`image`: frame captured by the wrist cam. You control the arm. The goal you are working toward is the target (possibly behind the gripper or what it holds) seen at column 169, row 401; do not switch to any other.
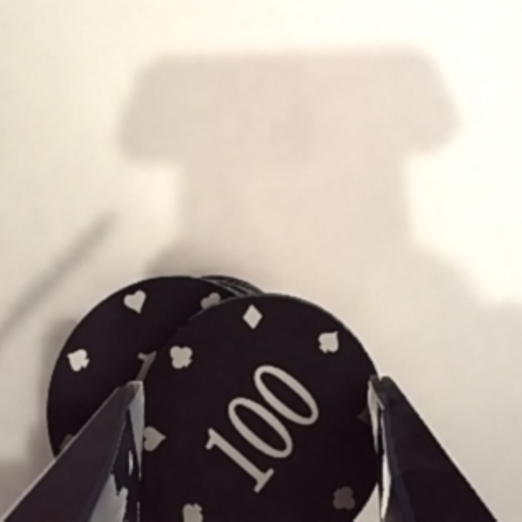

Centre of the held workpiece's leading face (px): [262, 419]
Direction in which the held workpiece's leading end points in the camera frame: [-0.01, 0.11, 0.99]
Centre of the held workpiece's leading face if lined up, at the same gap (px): [166, 404]
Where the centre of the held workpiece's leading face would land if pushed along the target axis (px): [263, 416]
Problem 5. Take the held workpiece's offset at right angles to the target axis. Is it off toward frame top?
No
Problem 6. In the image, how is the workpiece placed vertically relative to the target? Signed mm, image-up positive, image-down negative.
-2.2 mm
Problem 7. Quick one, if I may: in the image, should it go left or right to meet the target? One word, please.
left
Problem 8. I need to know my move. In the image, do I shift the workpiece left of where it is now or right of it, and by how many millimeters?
Left of it, 15.0 mm
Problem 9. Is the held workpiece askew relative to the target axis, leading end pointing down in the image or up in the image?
Up
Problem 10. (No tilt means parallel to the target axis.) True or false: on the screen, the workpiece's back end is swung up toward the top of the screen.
False
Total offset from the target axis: 15.1 mm
